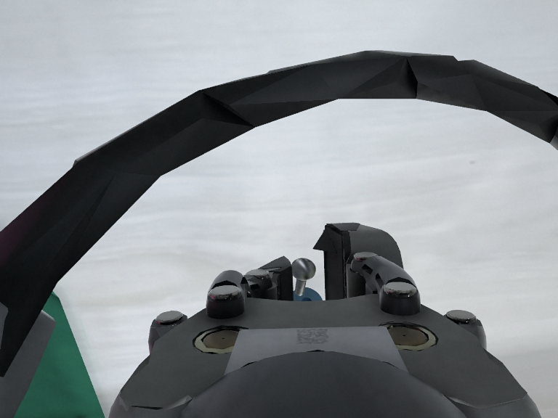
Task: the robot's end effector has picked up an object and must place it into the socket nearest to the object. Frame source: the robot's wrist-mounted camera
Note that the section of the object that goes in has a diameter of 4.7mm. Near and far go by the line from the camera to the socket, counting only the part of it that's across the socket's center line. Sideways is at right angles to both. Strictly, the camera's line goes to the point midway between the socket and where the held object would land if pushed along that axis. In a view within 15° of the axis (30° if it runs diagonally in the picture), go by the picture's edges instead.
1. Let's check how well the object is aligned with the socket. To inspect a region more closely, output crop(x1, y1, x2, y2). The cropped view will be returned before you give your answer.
crop(240, 240, 340, 340)
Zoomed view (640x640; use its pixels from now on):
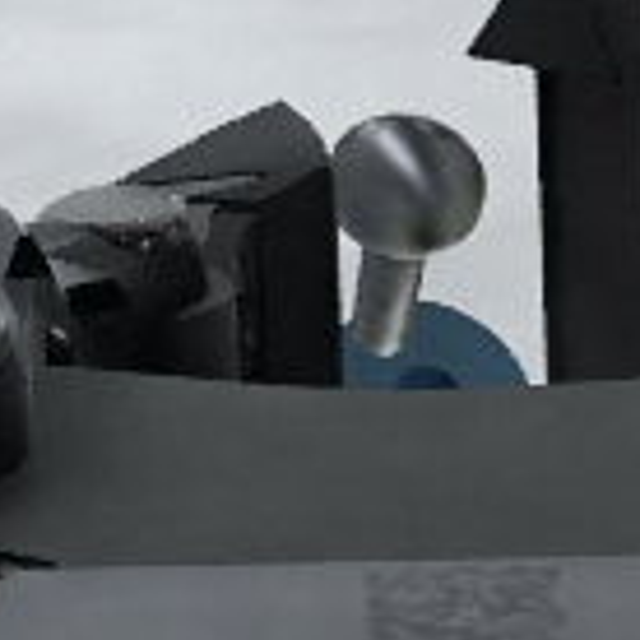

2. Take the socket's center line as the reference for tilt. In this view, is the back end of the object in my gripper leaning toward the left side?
Yes

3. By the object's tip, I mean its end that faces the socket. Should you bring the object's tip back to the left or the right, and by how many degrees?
The left, 12°

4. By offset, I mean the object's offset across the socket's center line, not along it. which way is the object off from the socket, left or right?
left

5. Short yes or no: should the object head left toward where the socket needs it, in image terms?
No

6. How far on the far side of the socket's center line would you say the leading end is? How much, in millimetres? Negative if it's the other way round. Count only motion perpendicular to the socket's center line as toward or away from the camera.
-7.2

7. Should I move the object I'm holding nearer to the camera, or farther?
I should move it farther.
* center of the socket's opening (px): (430,401)
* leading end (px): (380,332)
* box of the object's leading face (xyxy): [350, 305, 410, 360]
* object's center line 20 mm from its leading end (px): (404,189)
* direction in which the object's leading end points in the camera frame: [-0.05, 0.68, 0.74]
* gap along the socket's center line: 14.8 mm
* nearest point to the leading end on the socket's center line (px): (490,317)
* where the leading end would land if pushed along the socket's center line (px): (325,417)
